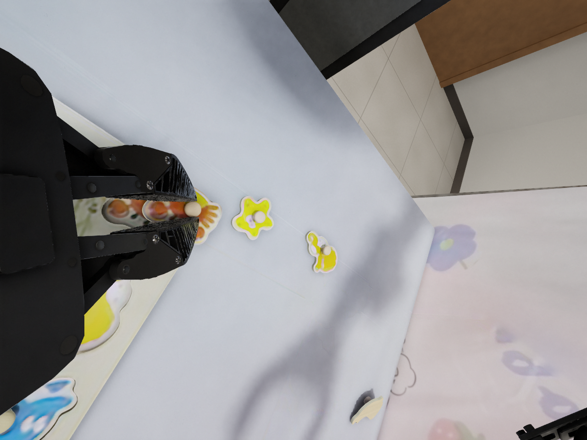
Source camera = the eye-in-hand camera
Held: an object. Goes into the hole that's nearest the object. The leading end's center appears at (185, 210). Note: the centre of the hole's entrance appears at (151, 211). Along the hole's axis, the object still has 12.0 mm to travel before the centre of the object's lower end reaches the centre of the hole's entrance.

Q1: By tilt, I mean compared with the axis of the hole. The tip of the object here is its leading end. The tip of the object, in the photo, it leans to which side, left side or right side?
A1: left

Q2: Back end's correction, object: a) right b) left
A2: b

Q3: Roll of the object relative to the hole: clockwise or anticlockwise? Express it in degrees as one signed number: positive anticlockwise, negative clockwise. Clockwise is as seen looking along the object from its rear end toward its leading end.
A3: 0

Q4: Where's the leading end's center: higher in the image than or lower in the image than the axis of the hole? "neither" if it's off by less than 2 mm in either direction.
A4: neither

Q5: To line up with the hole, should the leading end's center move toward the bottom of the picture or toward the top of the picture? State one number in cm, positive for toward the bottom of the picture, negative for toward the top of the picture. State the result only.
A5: 0.0

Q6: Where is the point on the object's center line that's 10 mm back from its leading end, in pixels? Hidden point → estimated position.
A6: (189, 210)

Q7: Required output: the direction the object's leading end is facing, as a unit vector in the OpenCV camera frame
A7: [-0.69, -0.02, 0.72]

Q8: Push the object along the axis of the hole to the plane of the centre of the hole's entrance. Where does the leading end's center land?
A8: (182, 211)

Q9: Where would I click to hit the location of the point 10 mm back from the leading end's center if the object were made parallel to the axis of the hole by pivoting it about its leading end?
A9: (188, 210)
